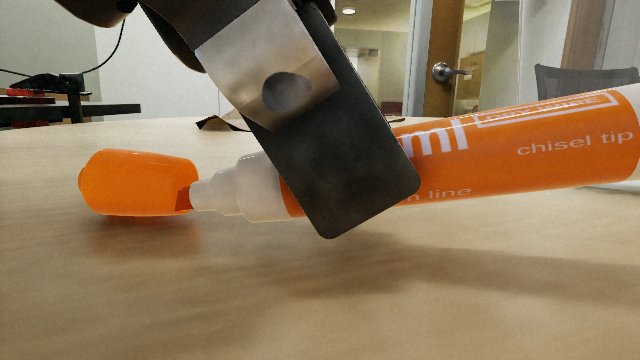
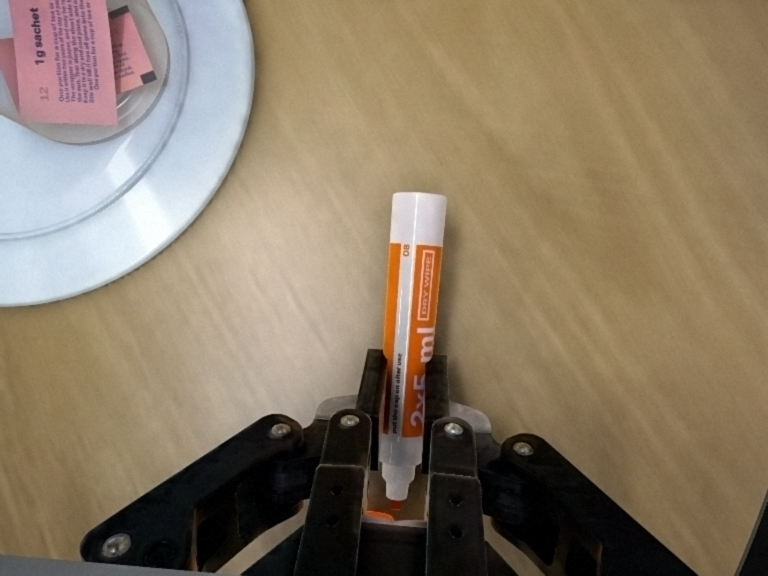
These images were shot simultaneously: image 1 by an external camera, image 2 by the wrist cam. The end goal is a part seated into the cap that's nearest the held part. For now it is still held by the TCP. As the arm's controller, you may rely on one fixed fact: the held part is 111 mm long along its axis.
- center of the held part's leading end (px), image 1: [176, 203]
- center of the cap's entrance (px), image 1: [186, 186]
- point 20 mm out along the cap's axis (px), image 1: [258, 191]
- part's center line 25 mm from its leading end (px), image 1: [273, 189]
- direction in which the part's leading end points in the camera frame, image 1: [-0.97, 0.14, 0.19]
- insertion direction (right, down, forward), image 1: [-0.99, -0.06, 0.15]
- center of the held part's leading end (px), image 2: [395, 511]
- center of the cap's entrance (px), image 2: [372, 516]
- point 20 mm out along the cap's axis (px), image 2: [376, 456]
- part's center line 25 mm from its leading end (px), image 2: [400, 441]
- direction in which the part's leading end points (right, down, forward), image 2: [-0.08, 1.00, 0.05]
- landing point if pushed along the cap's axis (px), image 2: [394, 516]
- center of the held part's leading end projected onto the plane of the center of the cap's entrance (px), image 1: [170, 203]
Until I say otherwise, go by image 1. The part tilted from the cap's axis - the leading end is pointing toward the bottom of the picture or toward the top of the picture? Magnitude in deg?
down, 11°
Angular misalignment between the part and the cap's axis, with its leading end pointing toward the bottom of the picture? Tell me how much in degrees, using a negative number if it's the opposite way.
11
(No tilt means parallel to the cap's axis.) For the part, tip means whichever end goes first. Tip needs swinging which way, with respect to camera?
Toward the camera.
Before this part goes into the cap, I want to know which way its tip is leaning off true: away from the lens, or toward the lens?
Away from the lens
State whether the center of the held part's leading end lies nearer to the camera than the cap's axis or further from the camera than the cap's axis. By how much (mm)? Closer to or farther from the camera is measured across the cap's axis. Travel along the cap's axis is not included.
nearer, 7 mm
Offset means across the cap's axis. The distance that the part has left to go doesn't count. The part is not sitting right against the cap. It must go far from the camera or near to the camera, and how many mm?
Far from the camera, by 7 mm.
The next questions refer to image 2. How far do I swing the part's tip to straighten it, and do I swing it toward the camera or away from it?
12°, toward the camera
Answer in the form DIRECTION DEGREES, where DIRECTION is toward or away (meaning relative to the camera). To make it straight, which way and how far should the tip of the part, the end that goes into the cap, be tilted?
toward 12
